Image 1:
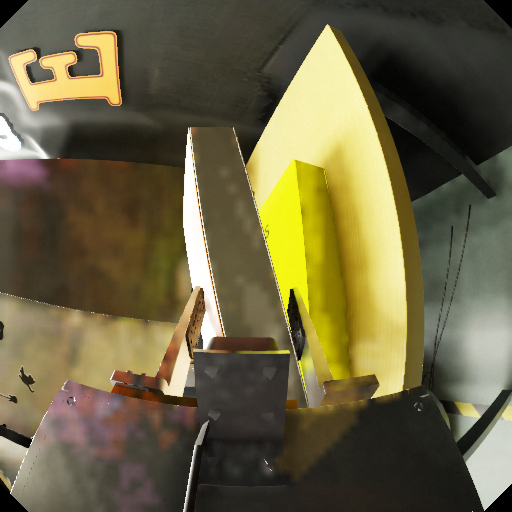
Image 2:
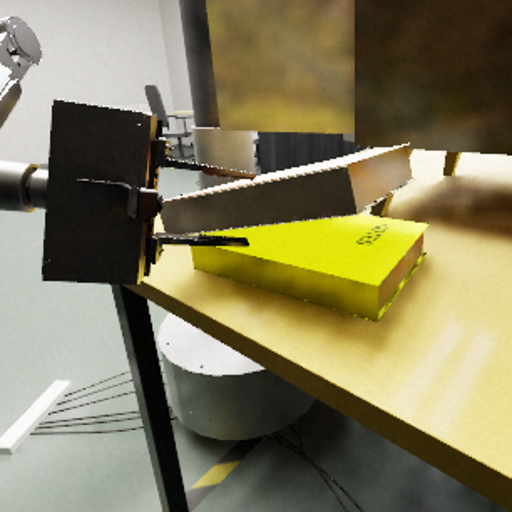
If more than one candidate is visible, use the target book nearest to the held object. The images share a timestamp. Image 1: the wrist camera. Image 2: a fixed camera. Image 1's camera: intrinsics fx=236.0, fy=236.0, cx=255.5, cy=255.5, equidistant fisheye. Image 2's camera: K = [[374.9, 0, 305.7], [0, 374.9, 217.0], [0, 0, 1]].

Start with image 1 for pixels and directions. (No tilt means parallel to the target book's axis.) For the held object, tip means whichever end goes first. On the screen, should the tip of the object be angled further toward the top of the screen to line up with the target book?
No

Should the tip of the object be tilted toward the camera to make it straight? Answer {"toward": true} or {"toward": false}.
{"toward": true}

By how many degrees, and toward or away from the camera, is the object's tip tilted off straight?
1.6 degrees, away from the camera.

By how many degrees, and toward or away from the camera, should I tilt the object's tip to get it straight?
1.6 degrees, toward the camera.

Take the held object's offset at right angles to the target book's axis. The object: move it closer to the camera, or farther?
Farther

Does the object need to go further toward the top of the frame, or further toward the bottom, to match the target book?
Further toward the bottom

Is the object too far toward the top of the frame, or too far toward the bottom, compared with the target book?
Too far toward the top
